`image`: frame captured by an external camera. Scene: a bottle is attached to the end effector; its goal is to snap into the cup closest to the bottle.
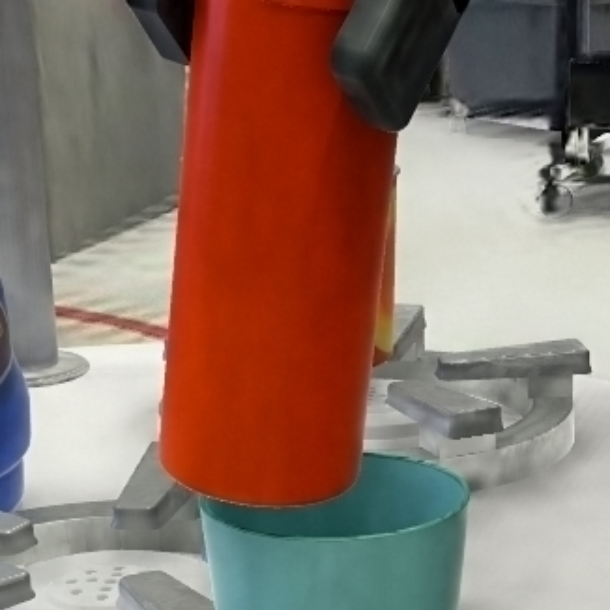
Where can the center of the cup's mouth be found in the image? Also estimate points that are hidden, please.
(335, 492)
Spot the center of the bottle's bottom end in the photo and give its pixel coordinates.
(259, 466)
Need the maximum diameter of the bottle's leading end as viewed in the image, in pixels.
202 px
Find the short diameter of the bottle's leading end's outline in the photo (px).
81 px
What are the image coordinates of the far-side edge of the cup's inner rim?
(332, 453)
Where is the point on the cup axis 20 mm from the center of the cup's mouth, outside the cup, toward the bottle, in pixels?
(333, 385)
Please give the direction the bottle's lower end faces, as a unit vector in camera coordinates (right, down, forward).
[-0.13, 0.91, 0.40]
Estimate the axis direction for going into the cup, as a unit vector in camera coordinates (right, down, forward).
[0.00, 0.95, 0.32]
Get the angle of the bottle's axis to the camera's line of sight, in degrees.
66 degrees
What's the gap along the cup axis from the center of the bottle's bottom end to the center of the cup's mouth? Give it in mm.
7.9 mm
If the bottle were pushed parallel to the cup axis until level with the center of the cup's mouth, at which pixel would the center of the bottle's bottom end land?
(260, 509)
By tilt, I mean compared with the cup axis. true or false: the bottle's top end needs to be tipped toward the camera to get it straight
false
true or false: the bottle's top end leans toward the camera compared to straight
true
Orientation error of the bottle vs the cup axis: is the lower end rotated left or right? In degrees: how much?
left, 7 degrees
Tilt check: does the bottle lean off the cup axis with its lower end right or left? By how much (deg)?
left, 7 degrees
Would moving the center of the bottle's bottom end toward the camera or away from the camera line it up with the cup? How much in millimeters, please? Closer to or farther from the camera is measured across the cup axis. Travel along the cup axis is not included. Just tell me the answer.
away, 7.9 mm
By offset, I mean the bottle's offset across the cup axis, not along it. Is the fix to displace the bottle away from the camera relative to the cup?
Yes
